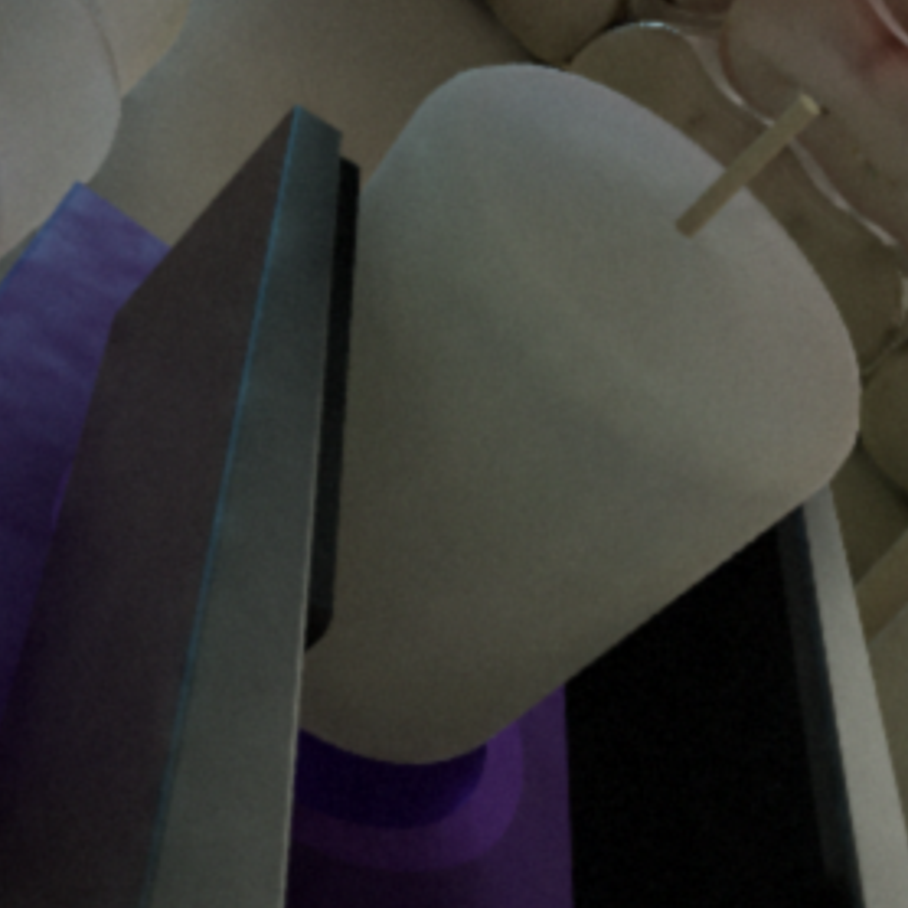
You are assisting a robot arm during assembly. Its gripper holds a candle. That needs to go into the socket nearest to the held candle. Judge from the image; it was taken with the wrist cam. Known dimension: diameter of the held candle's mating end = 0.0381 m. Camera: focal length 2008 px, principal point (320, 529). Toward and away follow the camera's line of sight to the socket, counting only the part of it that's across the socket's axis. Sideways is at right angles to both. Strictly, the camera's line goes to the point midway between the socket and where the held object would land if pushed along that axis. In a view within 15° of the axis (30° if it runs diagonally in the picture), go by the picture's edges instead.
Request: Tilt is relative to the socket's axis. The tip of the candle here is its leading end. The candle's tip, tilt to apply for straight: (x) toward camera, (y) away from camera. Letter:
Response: x
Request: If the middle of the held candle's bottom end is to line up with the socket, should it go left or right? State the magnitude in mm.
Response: left, 0.1 mm
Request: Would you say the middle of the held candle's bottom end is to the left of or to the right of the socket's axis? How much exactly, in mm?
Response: right, 0.1 mm
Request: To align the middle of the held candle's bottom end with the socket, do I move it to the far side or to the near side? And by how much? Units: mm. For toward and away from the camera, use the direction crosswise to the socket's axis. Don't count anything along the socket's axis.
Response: near side, 1.9 mm
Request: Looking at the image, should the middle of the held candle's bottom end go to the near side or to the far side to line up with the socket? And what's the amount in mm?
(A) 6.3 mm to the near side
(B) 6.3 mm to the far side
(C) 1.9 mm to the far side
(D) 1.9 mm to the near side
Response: D
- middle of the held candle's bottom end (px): (337, 593)
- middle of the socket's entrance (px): (299, 633)
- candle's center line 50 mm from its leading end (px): (736, 173)
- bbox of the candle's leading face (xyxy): [155, 431, 503, 772]
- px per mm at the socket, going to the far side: 6.6
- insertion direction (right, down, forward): [-0.57, 0.65, 0.50]
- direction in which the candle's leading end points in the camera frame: [-0.53, 0.58, 0.62]
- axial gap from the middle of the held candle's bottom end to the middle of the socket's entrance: 4.1 mm
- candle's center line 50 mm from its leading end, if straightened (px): (748, 139)
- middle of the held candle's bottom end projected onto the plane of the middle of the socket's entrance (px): (308, 624)
